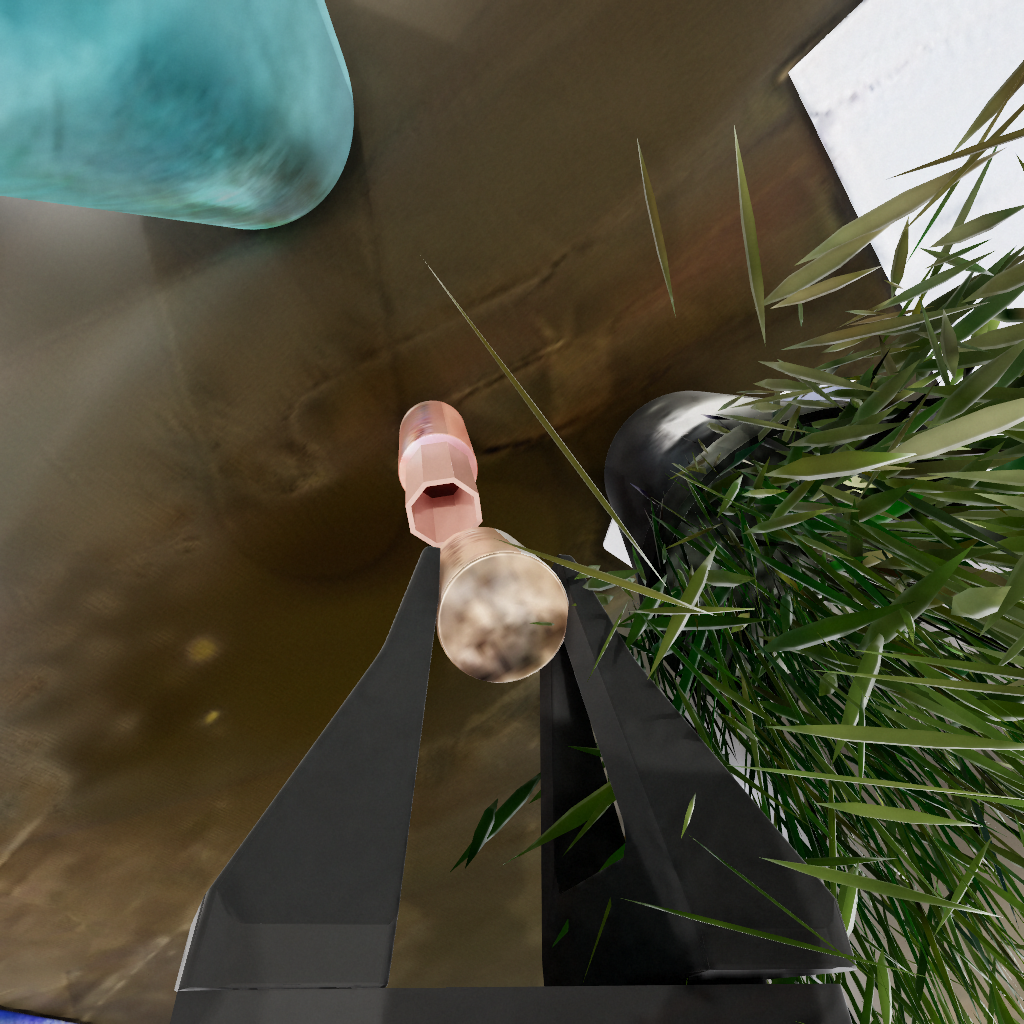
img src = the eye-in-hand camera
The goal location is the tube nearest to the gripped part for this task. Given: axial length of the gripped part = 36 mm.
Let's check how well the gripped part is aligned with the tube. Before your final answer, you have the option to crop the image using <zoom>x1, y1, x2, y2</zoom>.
<zoom>320, 410, 630, 720</zoom>
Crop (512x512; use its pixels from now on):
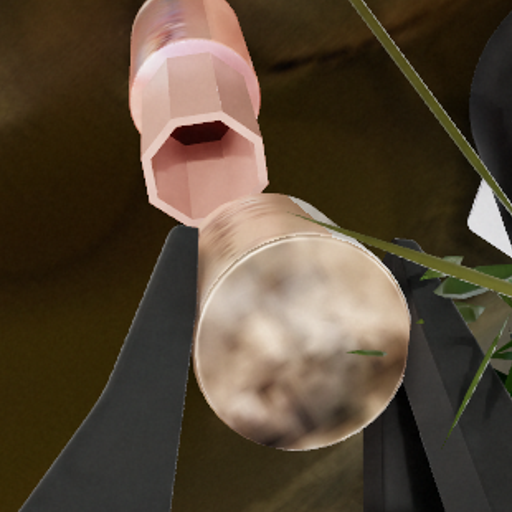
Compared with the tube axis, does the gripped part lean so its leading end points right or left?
left
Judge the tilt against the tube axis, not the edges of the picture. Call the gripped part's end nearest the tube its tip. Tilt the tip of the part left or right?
Right
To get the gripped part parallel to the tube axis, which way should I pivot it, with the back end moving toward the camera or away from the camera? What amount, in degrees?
away, 17.2 deg
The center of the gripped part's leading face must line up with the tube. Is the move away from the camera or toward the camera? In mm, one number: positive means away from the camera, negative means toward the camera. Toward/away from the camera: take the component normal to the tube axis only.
-12
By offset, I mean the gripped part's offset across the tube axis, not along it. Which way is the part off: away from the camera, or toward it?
away
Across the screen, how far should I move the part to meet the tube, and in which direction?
6 mm to the left
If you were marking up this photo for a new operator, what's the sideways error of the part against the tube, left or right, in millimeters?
Right, 6 mm
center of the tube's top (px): (205, 170)
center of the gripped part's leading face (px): (264, 277)
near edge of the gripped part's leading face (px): (247, 194)
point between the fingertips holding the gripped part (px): (288, 259)
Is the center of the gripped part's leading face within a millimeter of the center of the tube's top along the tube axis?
no
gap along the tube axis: 16 mm
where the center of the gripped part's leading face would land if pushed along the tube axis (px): (253, 227)
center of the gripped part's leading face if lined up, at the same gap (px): (212, 215)
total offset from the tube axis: 13 mm
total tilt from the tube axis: 17.7 deg
